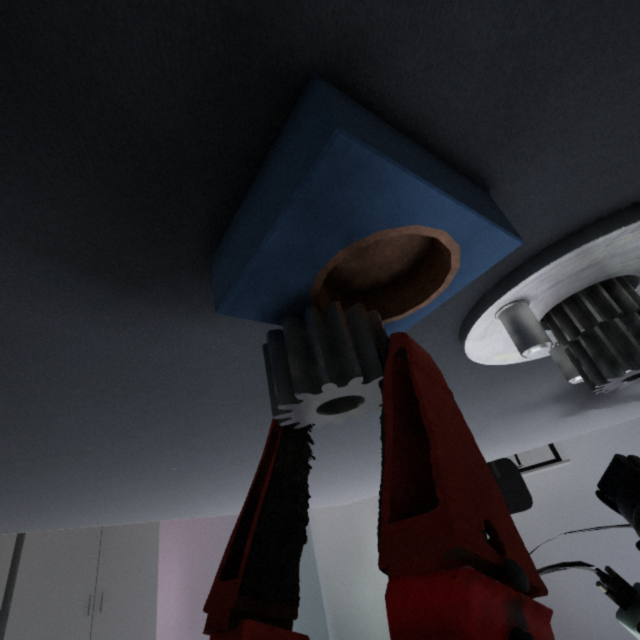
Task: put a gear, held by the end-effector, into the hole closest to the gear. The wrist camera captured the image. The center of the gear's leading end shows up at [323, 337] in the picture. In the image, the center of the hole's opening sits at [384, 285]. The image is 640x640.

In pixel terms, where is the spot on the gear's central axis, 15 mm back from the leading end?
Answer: [333, 376]
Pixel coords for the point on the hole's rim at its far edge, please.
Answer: [389, 318]
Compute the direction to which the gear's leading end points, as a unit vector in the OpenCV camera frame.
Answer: [-0.21, -0.82, 0.53]
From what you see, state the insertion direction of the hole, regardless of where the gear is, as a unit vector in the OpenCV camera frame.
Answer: [-0.21, -0.82, 0.53]
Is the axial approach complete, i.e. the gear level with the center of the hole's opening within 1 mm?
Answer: no
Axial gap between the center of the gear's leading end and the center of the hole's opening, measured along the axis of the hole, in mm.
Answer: 3.6 mm
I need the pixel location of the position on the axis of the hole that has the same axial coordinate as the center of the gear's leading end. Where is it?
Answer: [388, 294]
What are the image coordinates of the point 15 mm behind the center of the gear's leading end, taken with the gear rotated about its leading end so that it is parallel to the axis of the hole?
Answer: [333, 375]
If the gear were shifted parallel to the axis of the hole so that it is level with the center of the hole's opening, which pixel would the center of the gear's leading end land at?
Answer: [321, 328]
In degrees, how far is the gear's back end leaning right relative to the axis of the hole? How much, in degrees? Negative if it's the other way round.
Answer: 0
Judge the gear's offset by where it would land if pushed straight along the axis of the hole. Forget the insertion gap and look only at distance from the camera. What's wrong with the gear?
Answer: Too far from the camera.
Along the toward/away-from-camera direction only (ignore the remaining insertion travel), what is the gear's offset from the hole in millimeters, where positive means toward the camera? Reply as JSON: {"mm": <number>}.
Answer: {"mm": -13.3}
